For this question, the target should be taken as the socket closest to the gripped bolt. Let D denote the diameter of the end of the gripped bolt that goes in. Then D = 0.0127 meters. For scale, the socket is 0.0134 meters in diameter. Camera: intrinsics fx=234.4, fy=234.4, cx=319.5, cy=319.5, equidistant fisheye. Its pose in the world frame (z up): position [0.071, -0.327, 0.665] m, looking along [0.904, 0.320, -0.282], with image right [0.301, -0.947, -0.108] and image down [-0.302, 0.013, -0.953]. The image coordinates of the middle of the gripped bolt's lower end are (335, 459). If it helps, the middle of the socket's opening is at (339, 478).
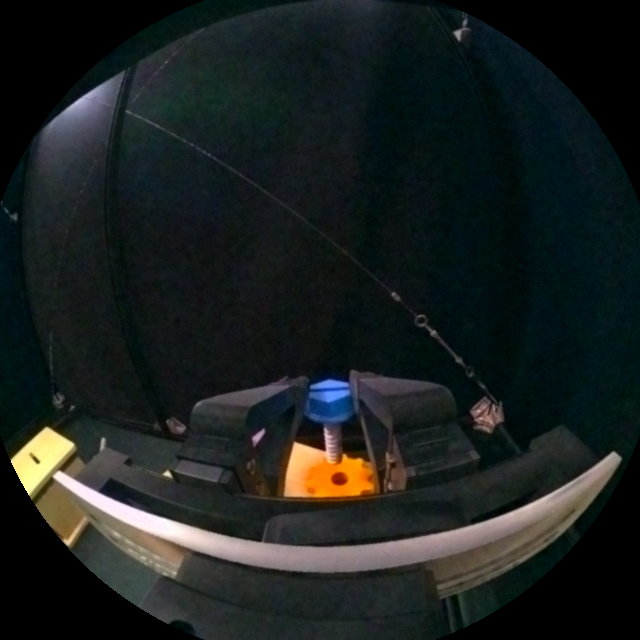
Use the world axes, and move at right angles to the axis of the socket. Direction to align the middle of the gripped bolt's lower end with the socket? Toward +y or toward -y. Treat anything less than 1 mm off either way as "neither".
-y

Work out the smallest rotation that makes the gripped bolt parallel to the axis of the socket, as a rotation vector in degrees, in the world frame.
[0, -5, 0]

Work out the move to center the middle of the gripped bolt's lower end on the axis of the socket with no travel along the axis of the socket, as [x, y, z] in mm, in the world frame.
[0.5, -1.8, 0.0]

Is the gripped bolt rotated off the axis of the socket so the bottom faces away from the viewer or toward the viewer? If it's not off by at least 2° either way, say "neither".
toward

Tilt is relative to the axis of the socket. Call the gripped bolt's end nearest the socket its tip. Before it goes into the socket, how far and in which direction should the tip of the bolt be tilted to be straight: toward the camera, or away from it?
4.6° away from the camera

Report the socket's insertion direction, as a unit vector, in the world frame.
[0.00, 0.00, -1.00]

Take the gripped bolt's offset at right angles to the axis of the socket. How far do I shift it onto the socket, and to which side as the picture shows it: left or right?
1.9 mm to the right

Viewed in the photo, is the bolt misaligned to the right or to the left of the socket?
Left

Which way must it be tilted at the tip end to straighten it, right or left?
right

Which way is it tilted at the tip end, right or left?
left

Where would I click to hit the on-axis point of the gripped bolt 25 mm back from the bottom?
(333, 434)

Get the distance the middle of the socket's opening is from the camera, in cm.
19.5 cm

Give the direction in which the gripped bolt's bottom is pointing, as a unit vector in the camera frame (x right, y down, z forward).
[0.08, 0.98, 0.20]

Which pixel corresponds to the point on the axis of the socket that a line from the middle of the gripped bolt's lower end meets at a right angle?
(337, 459)

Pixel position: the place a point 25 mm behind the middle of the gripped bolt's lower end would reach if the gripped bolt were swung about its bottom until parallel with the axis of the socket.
(332, 436)

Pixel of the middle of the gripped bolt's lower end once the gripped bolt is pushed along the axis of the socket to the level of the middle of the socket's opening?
(337, 478)
